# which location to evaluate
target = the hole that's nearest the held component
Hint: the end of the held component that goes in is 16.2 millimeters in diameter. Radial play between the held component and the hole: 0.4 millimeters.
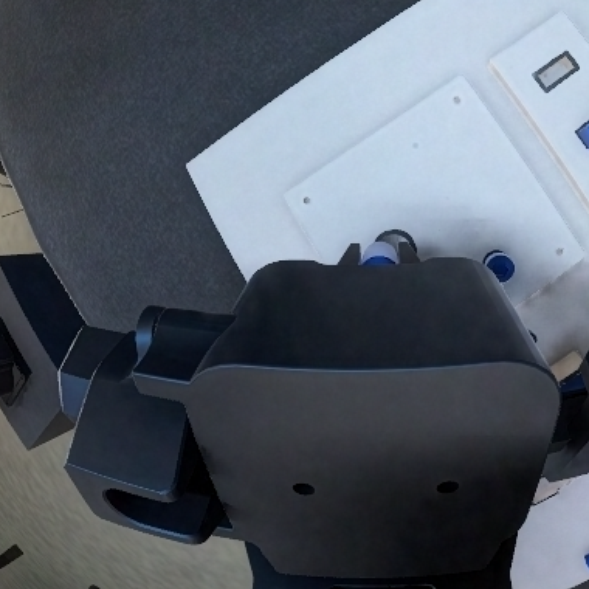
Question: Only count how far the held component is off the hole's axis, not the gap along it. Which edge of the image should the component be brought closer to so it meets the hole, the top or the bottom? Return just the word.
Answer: top
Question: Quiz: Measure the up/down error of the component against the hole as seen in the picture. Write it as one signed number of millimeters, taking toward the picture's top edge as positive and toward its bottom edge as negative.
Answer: -3 mm
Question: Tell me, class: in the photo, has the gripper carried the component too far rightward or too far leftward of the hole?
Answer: It has carried it too far leftward.
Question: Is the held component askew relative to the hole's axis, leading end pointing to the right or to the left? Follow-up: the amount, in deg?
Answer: Left, 8 degrees
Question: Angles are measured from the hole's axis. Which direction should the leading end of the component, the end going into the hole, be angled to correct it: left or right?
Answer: right
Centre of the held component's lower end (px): (380, 258)
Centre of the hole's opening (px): (394, 251)
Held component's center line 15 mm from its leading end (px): (379, 262)
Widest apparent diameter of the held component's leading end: 34 px
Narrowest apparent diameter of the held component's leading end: 33 px
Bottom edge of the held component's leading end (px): (380, 274)
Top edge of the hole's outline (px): (394, 234)
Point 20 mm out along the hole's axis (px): (388, 257)
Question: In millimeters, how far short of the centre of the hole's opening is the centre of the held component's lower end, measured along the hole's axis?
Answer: Can't tell exactly from nearly end-on: probably 0 to 22 mm. A side view would settle it.
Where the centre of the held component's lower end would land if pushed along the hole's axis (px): (381, 256)
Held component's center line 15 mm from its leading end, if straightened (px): (374, 262)
